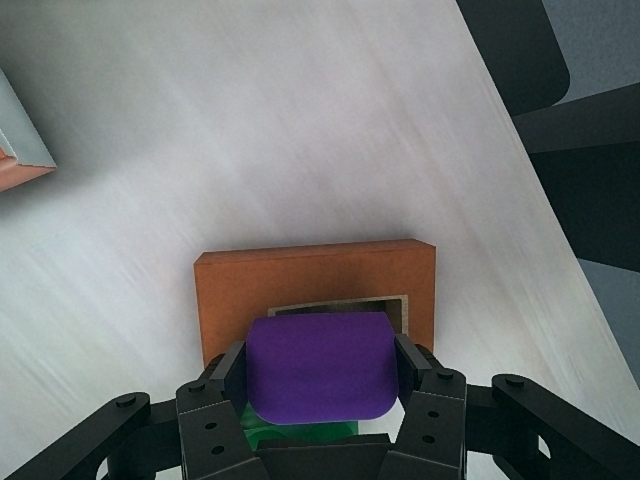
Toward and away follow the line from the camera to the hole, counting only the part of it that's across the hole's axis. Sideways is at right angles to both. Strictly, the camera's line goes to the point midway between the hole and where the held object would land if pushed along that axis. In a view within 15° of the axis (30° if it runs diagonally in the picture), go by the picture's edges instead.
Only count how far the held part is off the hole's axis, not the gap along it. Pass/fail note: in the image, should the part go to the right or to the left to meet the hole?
To the right

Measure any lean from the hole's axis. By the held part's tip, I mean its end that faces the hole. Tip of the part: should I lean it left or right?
Left.

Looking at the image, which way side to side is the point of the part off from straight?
Right
